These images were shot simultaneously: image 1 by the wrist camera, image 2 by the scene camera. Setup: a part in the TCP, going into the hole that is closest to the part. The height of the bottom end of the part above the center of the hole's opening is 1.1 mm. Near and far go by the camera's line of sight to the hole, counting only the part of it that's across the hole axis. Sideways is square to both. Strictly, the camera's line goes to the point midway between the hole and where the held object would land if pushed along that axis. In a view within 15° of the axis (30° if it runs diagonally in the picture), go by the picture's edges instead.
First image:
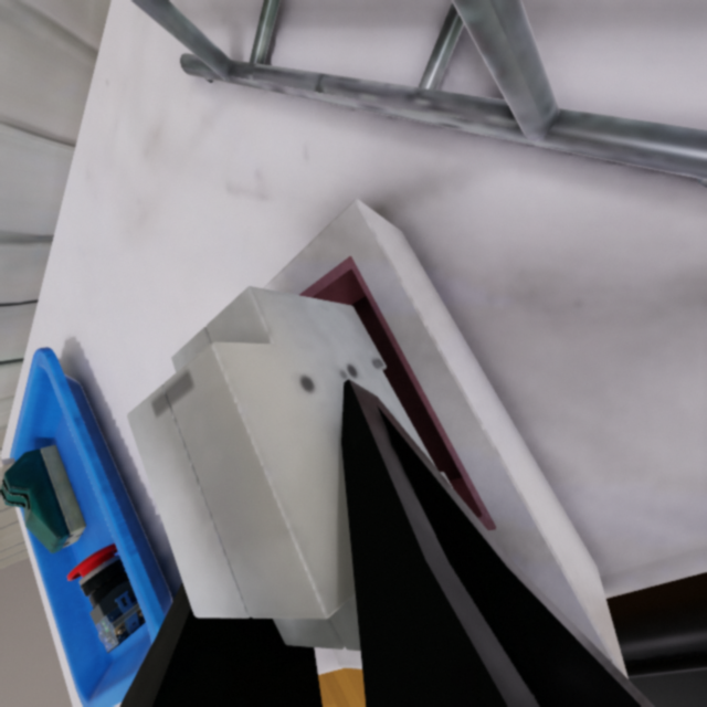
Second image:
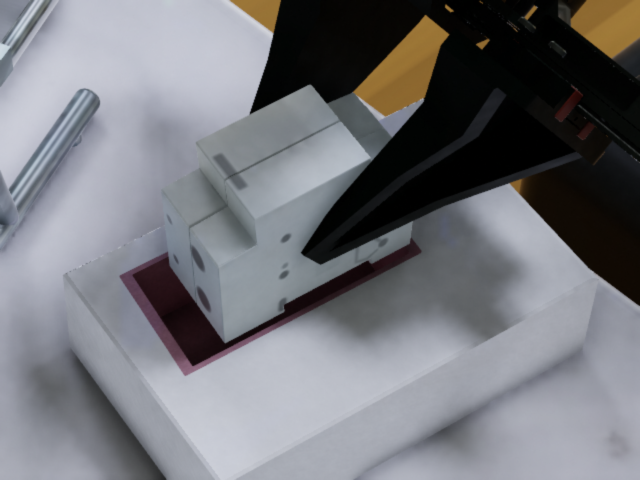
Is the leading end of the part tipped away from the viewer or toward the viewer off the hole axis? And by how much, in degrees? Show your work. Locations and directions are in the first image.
If it were straight, the part would be seen about 34° from end-on
It's seen about 34° from end-on
Its rear end leans 34 - 34 = 0°
Answer: 0 deg
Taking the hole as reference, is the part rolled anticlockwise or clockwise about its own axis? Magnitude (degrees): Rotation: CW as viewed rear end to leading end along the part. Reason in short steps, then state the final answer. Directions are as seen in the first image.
Across its leading end, its midline runs from x=312, y=327 to x=421, y=534
Matched to the hole, that would run from x=314, y=326 to x=419, y=535
So it's rolled about 1° anticlockwise
Answer: 1 deg anticlockwise
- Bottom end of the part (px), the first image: x=363, y=424
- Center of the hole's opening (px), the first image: x=359, y=404
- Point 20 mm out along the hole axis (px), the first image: x=320, y=422
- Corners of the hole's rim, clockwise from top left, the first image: x=272, y=326, x=348, y=262, x=482, y=515, x=369, y=539
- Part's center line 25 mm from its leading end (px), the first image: x=313, y=457
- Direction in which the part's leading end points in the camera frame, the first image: [0.50, -0.10, 0.86]
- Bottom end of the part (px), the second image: x=290, y=255
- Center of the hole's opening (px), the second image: x=271, y=263
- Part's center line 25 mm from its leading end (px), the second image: x=294, y=201
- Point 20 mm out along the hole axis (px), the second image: x=272, y=221
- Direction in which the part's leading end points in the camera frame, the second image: [-0.05, 0.63, 0.77]
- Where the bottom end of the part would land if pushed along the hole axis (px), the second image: x=290, y=258
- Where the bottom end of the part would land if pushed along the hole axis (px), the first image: x=365, y=423
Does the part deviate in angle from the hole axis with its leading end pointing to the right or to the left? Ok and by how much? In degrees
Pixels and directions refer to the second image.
1 deg left
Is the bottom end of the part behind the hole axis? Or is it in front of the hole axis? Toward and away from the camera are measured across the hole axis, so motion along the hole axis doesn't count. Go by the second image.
Behind
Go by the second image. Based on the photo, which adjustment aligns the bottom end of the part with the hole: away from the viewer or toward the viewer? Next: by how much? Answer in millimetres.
2.5 mm toward
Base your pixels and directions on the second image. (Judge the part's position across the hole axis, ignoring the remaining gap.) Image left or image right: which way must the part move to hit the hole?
Image left
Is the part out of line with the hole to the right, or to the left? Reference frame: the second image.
right
